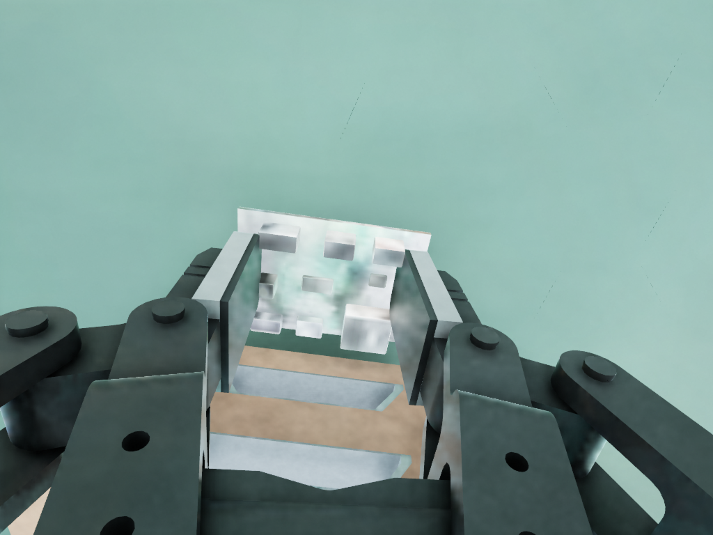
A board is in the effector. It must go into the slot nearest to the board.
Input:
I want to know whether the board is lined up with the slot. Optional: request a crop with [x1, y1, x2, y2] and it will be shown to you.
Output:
[110, 160, 410, 460]
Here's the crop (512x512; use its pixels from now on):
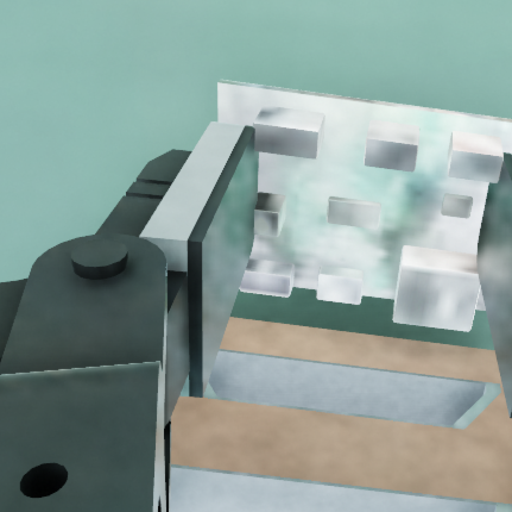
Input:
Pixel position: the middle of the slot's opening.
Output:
[338, 387]
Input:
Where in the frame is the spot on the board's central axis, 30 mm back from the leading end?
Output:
[377, 159]
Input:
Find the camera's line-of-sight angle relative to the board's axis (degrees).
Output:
49.9°
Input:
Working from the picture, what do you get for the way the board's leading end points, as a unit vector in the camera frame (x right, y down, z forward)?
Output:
[-0.13, 0.86, 0.50]
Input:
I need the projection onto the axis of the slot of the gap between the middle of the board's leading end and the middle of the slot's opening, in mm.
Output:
16.5 mm
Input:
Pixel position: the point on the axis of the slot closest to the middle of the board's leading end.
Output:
[346, 316]
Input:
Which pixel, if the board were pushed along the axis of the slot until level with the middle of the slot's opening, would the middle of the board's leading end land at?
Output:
[351, 375]
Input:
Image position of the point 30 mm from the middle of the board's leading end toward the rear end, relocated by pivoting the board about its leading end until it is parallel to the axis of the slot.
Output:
[379, 155]
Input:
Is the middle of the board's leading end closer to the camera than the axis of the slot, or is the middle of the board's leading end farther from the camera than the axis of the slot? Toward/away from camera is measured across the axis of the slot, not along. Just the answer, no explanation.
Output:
farther
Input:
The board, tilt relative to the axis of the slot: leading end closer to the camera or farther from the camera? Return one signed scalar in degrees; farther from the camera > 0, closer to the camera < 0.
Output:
+3.1
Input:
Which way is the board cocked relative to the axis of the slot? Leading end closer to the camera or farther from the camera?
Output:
farther
